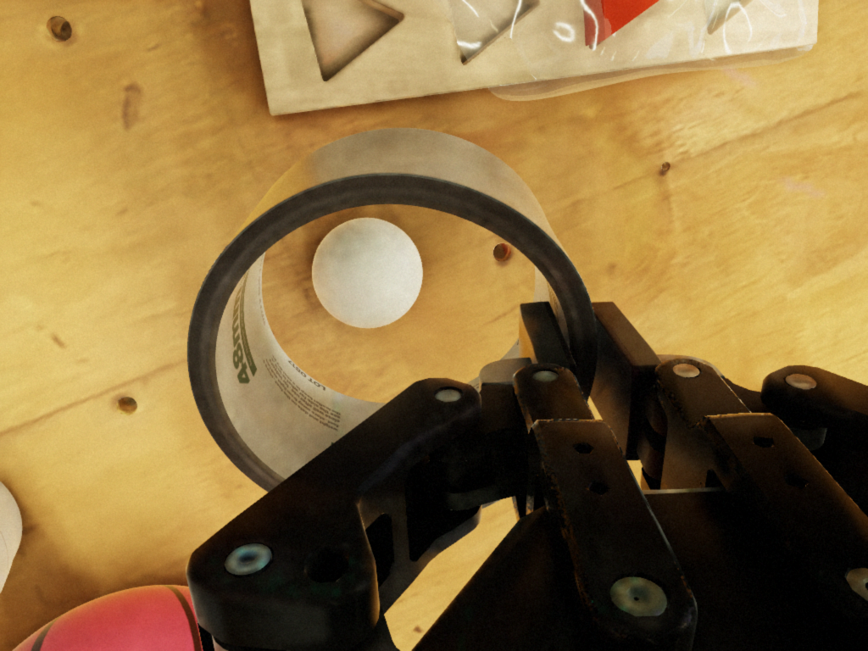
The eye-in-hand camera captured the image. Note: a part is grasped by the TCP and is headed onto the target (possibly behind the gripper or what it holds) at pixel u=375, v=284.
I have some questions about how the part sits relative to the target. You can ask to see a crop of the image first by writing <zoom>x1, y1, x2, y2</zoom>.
<zoom>190, 40, 630, 480</zoom>
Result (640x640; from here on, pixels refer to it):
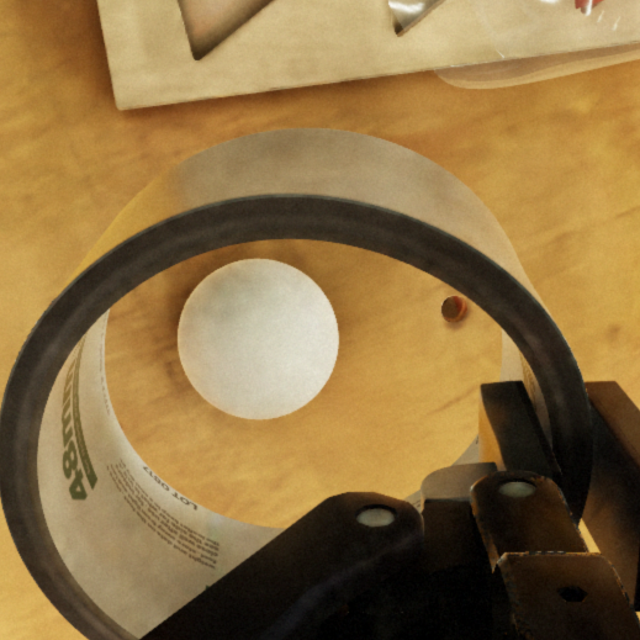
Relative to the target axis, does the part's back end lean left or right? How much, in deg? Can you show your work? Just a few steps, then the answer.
Leading end at (300, 358)
30 mm back along its center line: (293, 427)
If it were straight, that would be at (331, 396)
The difference has a component of 37.0 px left
At about 5.83 px/mm, that's 37.0 / 5.83 = 6.3 mm
Its back end leans asin(6.3 / 30) = 12° that way, so its leading end points right
Answer: Left, 12 deg
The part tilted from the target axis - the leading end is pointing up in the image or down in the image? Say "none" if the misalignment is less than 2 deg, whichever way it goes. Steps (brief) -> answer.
Leading end at (300, 358)
30 mm back along its center line: (293, 427)
If it were straight, that would be at (331, 396)
The difference has a component of 31.2 px down in the image
At about 5.7 px/mm, that's 31.2 / 5.7 = 5.5 mm
Its back end leans asin(5.5 / 30) = 11° that way, so its leading end points up in the image
Answer: Up
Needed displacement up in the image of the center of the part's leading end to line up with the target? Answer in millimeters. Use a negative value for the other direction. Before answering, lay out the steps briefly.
Leading end at (300, 358), target at (270, 355)
Gap along the axis ≈ 35.3 mm
Pushed straight on, it lands at (273, 326)
Its miss has a component of 28.7 px up in the image
Scale that way ≈ 4.27 px/mm
Offset = 28.7 / 4.27 = 6.7 mm
Answer: -6.7
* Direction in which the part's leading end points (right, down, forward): [-0.01, -0.44, 0.90]
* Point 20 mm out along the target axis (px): (283, 375)
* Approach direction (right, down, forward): [-0.23, -0.26, 0.94]
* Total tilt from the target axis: 16 deg
